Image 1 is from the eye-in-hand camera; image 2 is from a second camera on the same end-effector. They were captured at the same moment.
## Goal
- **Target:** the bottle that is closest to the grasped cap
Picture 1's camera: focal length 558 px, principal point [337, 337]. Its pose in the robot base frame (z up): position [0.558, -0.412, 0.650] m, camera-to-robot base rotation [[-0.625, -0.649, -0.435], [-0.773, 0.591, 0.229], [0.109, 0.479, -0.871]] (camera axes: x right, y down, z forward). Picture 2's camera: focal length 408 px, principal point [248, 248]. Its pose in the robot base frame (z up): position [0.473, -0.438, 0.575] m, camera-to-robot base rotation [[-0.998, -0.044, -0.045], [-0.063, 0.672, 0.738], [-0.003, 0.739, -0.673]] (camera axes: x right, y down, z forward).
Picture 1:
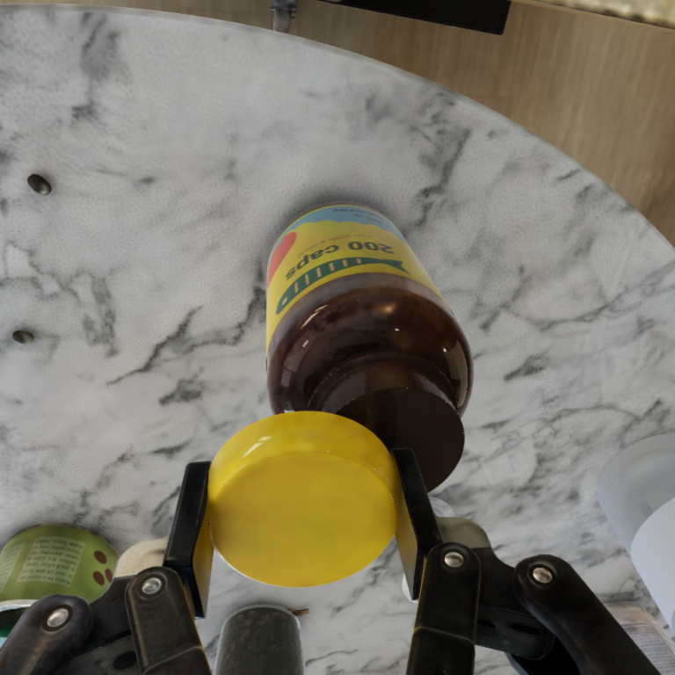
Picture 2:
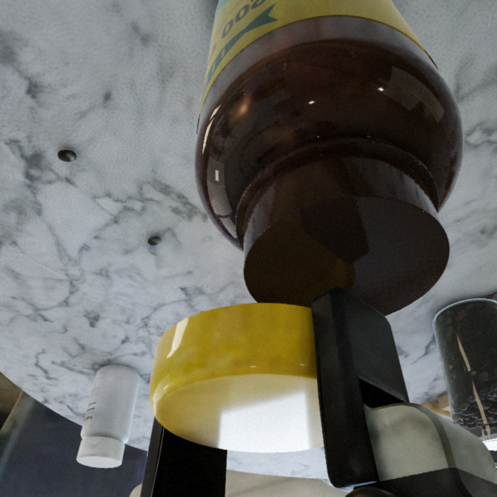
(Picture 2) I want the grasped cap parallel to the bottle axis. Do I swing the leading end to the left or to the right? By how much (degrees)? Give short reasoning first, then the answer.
Leading end at [263, 362]
10 mm back along its center line: [263, 400]
If it were straight, that would be at [264, 400]
The difference has a component of 0.6 px to the left
At about 4.02 px/mm, that's 0.6 / 4.02 = 0.1 mm
Its rear end leans asin(0.1 / 10) = 1° that way, so its leading end points to the right
Final answer: left, 1°

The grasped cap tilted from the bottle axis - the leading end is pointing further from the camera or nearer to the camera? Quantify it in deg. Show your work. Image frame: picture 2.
Leading end at [263, 362]
10 mm back along its center line: [263, 400]
If it were straight, that would be at [264, 400]
The difference has a component of 0.0 px further from the camera
At about 1.66 px/mm, that's 0.0 / 1.66 = 0.0 mm
Its rear end leans asin(0.0 / 10) = 0° that way
Final answer: 0°

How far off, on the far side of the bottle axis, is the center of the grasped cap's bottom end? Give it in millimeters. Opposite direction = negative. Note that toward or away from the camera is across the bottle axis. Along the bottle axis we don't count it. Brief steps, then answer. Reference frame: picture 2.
Picture 2: leading end at [263, 362], bottle at [343, 273]
Picture 1: leading end at [302, 487], bottle at [391, 450]
Let g be the gap along the axis, d the offset away from picture 2's camera, and s the offset to the right in picture 2
s ≈ -22.4 mm
In picture 2 it looks 19.6 mm out along the axis: 0.79 g + 0.61 d + 0.08 s = 19.6
In picture 1 it looks -28.6 mm across the axis (right is positive): -0.81 d + 0.59 s = -28.6
Solving: g = 12.4 mm, d = 19.0 mm
Final answer: 19.0

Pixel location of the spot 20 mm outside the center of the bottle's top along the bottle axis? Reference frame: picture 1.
[404, 495]

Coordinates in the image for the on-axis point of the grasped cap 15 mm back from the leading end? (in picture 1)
[304, 525]

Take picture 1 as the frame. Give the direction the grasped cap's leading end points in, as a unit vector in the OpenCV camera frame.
[-0.10, -0.47, 0.88]

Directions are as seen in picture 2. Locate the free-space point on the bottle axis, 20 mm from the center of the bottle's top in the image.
[358, 347]

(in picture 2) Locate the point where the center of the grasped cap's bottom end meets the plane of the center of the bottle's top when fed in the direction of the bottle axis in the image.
[262, 322]

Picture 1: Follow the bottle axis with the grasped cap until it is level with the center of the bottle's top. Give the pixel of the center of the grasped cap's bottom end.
[300, 459]
